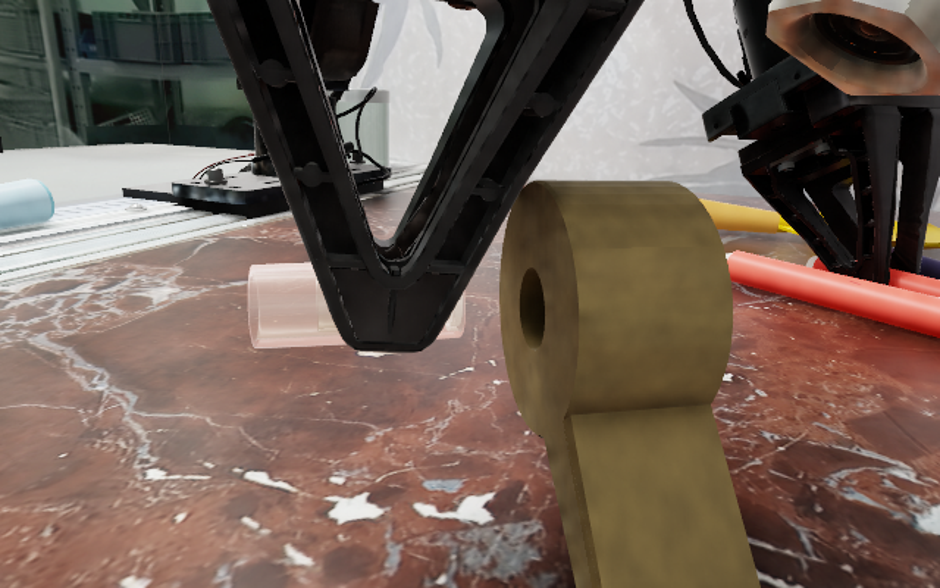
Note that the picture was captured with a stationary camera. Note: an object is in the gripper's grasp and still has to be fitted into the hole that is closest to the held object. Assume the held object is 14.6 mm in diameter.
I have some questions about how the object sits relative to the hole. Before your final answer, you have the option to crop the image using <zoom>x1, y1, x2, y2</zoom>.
<zoom>140, 10, 580, 450</zoom>
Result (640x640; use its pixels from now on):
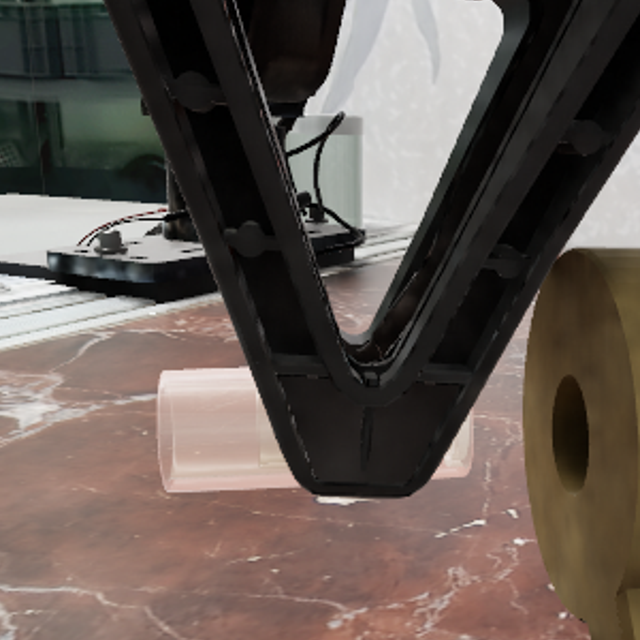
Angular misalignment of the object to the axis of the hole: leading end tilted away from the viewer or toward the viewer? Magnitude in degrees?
1° toward
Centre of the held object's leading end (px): [463, 420]
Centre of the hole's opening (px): [569, 435]
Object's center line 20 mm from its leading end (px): [301, 426]
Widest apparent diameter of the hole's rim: 120 px
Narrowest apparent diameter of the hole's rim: 37 px
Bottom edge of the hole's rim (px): [571, 496]
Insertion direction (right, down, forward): [0.98, -0.03, 0.21]
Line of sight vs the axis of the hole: 72°
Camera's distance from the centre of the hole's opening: 11.7 cm
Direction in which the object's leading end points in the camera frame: [0.98, -0.03, 0.20]
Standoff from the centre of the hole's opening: 13.3 mm
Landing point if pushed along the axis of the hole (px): [564, 417]
